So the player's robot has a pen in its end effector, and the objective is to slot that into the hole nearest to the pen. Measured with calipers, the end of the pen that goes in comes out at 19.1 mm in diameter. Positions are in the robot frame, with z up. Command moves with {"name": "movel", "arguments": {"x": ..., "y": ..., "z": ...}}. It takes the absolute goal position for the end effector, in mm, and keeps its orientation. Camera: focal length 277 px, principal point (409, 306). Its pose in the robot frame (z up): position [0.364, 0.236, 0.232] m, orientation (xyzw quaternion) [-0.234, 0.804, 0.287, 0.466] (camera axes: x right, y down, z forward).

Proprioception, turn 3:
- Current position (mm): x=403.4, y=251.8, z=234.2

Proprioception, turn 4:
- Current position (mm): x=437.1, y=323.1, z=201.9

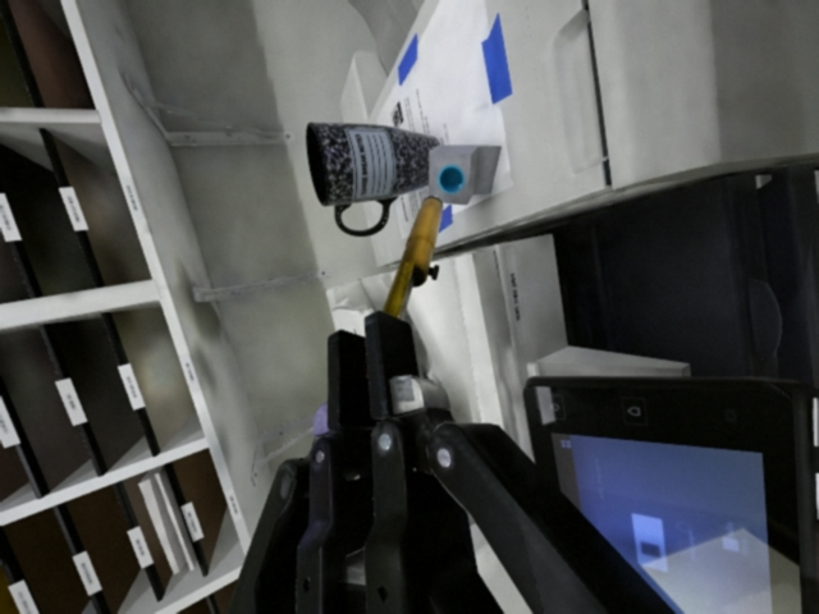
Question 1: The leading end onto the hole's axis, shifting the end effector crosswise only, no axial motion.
{"name": "movel", "arguments": {"x": 432.5, "y": 313.1, "z": 197.8}}
